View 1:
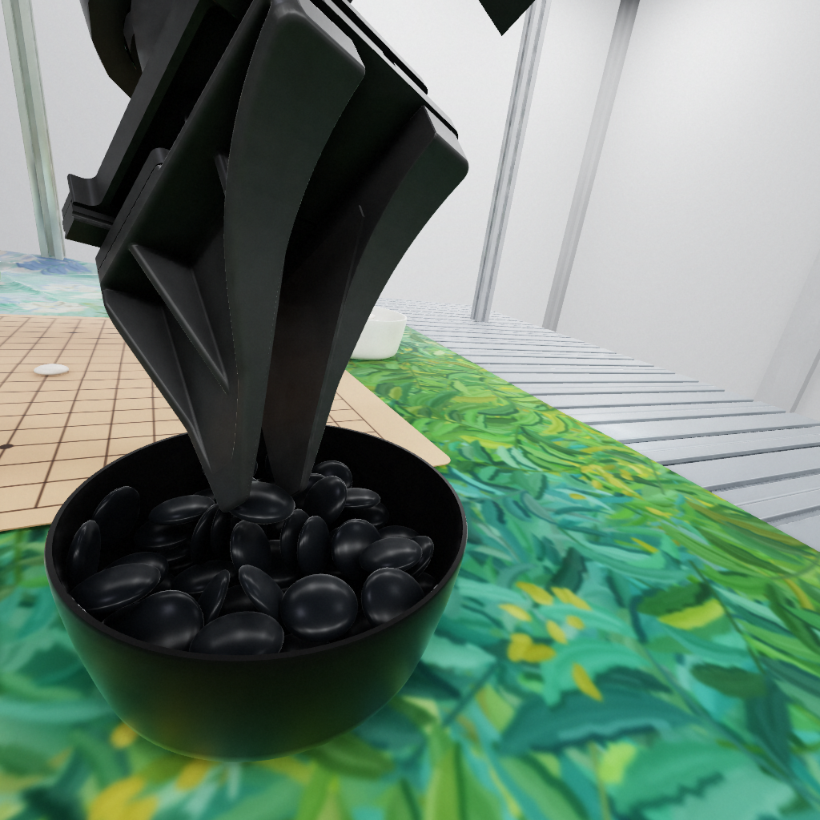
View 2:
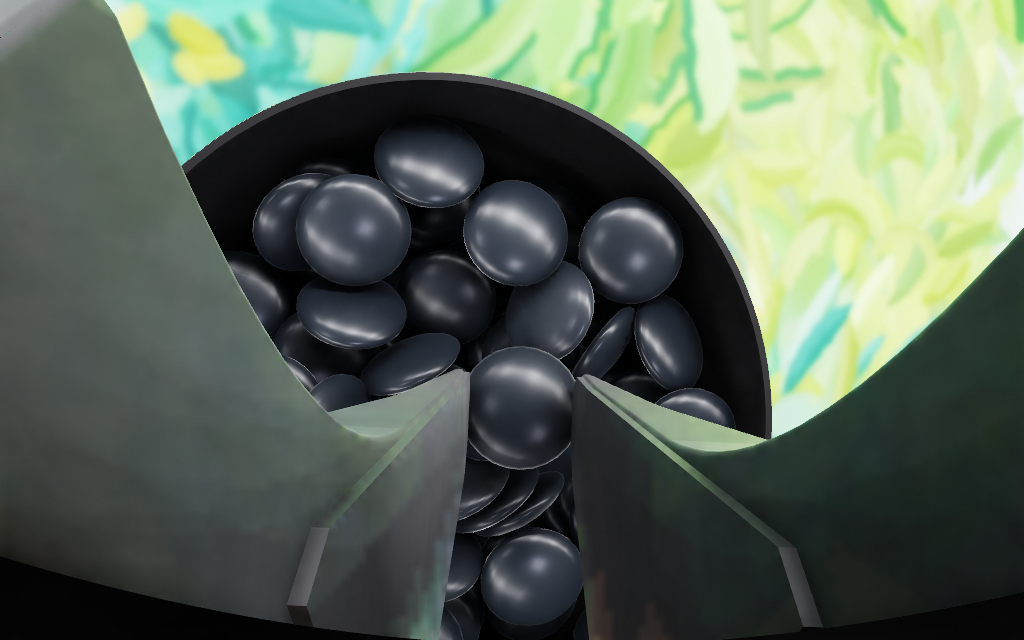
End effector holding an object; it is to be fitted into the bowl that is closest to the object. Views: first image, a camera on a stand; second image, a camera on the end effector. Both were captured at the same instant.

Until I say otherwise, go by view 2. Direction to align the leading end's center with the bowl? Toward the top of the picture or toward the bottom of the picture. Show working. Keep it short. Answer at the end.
Leading end at [520, 407], bowl at [451, 427]
Gap along the axis ≈ 3.0 mm
Pushed straight in, it lands at [516, 405]
Its miss has a component of 20.3 px toward the top of the picture
Scale that way ≈ 5.45 px/mm
Offset = 20.3 / 5.45 = 3.7 mm
Answer: down

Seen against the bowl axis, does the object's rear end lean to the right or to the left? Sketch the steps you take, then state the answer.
Leading end at [520, 407]
10 mm back along its center line: [524, 407]
If it were straight, that would be at [533, 413]
The difference has a component of 8.6 px to the left
At about 5.78 px/mm, that's 8.6 / 5.78 = 1.5 mm
Its rear end leans asin(1.5 / 10) = 9° that way, so its leading end points to the right
Answer: left

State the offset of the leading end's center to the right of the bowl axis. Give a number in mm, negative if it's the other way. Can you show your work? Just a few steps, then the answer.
Leading end at [520, 407], bowl at [451, 427]
Gap along the axis ≈ 3.0 mm
Pushed straight in, it lands at [516, 405]
Its miss has a component of 65.6 px to the right
Scale that way ≈ 5.37 px/mm
Offset = 65.6 / 5.37 = 12.2 mm
Answer: 12.2

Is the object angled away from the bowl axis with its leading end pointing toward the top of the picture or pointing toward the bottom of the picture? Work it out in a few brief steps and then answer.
Leading end at [520, 407]
10 mm back along its center line: [524, 407]
If it were straight, that would be at [533, 413]
The difference has a component of 6.1 px toward the top of the picture
At about 5.95 px/mm, that's 6.1 / 5.95 = 1.0 mm
Its rear end leans asin(1.0 / 10) = 6° that way, so its leading end points toward the bottom of the picture
Answer: down
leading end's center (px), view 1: [259, 505]
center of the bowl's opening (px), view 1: [283, 495]
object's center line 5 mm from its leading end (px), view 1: [262, 492]
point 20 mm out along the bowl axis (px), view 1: [285, 443]
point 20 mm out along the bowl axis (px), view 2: [468, 444]
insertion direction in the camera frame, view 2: [-0.21, 0.01, 0.98]
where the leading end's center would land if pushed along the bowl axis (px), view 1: [259, 513]
